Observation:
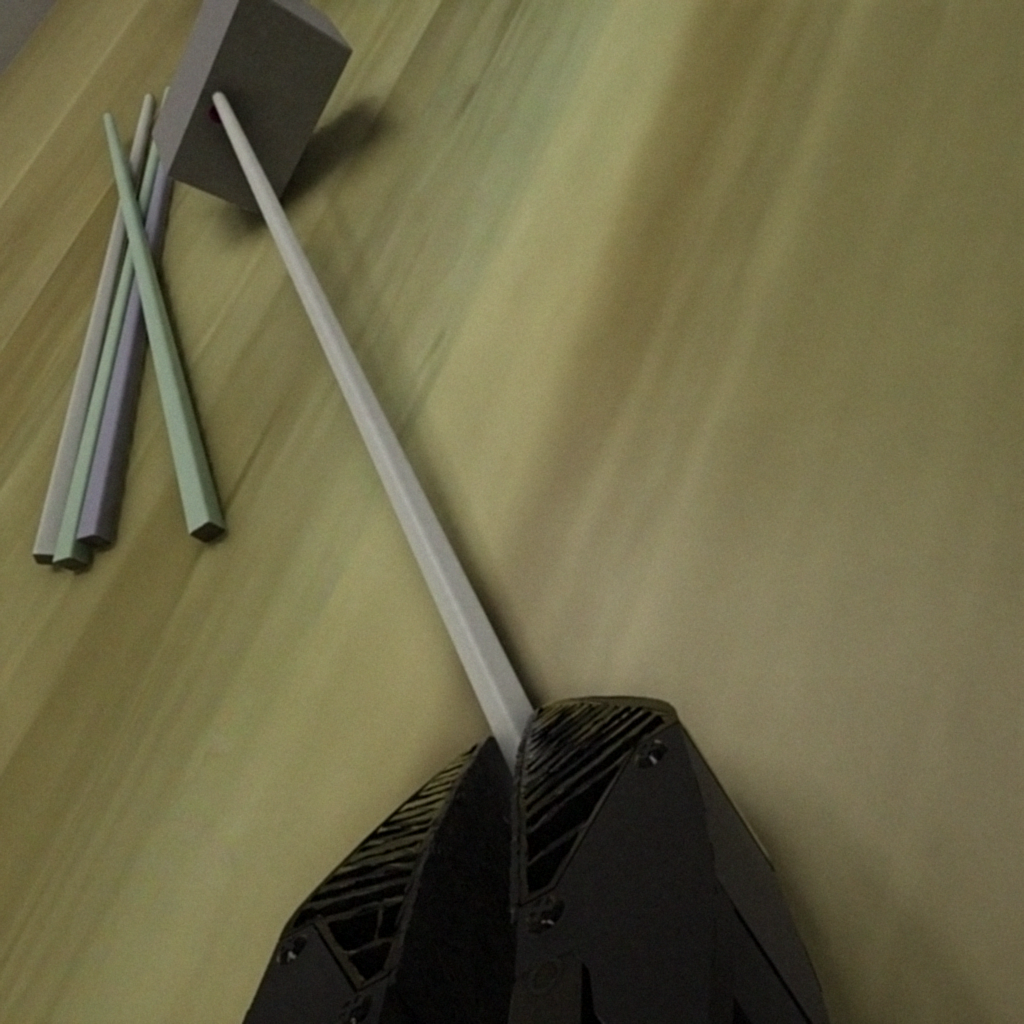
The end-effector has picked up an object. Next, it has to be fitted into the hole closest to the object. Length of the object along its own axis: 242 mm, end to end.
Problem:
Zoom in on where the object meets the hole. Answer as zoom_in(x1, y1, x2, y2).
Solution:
zoom_in(170, 40, 270, 140)
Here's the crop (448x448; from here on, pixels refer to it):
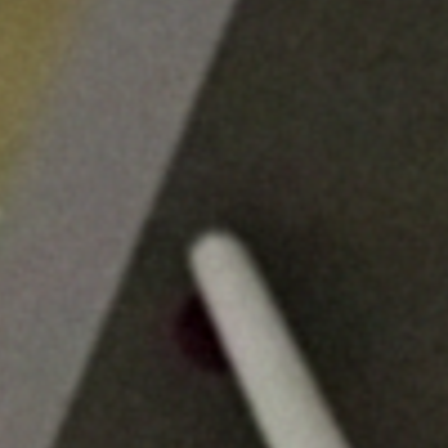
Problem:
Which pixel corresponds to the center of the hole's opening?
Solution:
x=214, y=332
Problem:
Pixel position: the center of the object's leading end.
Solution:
x=217, y=253
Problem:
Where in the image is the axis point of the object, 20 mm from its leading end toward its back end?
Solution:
x=296, y=421
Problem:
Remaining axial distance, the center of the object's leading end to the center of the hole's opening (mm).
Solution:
1.4 mm
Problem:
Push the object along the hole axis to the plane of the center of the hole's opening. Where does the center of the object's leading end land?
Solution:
x=213, y=245
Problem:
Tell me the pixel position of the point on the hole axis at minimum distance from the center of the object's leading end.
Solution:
x=218, y=340
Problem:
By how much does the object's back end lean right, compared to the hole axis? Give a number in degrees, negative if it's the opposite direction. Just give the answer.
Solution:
0
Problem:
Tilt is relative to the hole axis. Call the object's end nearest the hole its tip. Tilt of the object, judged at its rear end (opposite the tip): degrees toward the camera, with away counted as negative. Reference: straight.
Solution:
-9°
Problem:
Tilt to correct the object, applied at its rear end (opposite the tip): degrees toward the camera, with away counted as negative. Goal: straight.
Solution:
9°
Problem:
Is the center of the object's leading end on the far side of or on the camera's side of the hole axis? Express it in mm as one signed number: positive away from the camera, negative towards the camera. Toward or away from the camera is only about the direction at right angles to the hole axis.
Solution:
-5.5
